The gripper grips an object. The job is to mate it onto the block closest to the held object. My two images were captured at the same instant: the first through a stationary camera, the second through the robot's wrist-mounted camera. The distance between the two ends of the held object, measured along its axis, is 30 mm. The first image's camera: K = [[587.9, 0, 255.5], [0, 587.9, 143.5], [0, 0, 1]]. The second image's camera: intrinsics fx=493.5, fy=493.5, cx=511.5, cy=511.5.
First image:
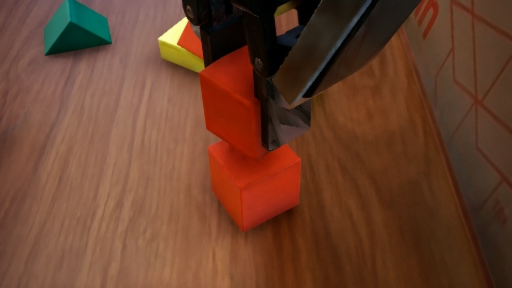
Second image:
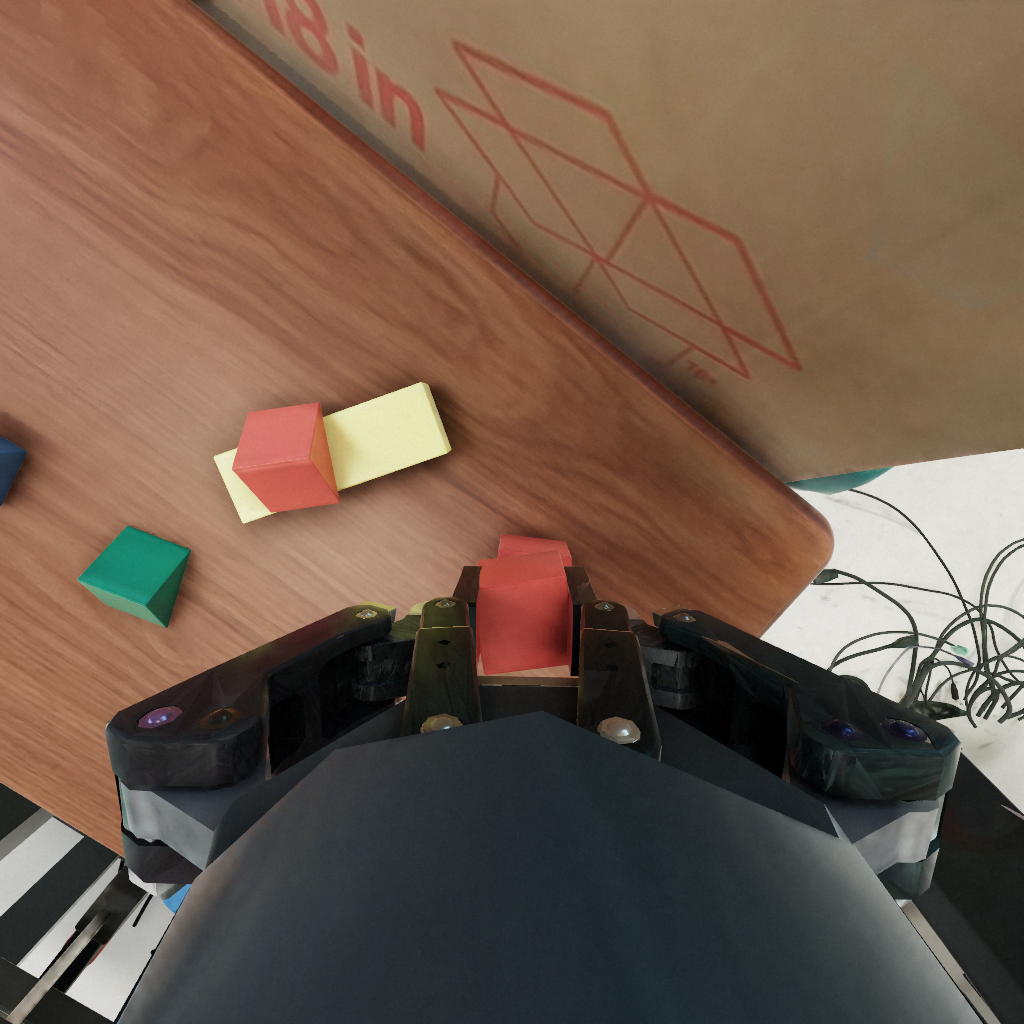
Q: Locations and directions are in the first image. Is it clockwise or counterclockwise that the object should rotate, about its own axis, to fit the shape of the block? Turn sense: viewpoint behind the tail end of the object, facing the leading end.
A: Clockwise
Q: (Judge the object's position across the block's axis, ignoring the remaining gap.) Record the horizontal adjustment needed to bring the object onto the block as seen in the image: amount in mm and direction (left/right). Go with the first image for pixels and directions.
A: 1.0 mm left
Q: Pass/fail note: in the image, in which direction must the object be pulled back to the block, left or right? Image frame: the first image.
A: Left
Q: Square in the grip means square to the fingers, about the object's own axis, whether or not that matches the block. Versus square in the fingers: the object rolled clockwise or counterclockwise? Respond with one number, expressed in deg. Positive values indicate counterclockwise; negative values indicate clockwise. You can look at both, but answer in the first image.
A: 9
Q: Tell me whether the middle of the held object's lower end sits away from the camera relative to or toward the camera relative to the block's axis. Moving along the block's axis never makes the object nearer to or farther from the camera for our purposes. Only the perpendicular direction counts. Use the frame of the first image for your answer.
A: Away
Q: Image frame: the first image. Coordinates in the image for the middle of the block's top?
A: (253, 152)
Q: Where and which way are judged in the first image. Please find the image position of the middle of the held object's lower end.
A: (254, 127)
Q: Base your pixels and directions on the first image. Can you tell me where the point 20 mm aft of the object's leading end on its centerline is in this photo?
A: (252, 90)
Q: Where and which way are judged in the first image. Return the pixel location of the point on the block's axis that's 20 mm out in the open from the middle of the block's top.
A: (252, 117)
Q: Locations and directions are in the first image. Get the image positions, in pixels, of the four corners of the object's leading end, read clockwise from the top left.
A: (205, 129), (252, 94), (304, 125), (256, 163)
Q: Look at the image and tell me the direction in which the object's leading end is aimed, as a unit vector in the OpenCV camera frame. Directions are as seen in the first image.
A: [0.04, 0.70, 0.71]
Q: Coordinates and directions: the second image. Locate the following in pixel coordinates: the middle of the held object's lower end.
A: (524, 592)
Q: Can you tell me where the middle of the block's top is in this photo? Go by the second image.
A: (530, 591)
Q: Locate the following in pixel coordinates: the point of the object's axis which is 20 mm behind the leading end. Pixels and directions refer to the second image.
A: (524, 614)
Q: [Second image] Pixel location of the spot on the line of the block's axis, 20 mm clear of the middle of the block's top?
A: (531, 610)
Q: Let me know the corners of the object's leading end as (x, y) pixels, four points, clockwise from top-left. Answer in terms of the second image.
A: (477, 560), (559, 549), (569, 624), (489, 634)
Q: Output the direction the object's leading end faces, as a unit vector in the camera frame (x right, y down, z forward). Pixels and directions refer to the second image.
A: [0.01, -0.19, 0.98]
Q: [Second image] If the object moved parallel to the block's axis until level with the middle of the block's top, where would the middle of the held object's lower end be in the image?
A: (523, 583)
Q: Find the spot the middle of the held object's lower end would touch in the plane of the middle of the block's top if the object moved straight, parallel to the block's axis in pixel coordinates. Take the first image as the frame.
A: (255, 145)
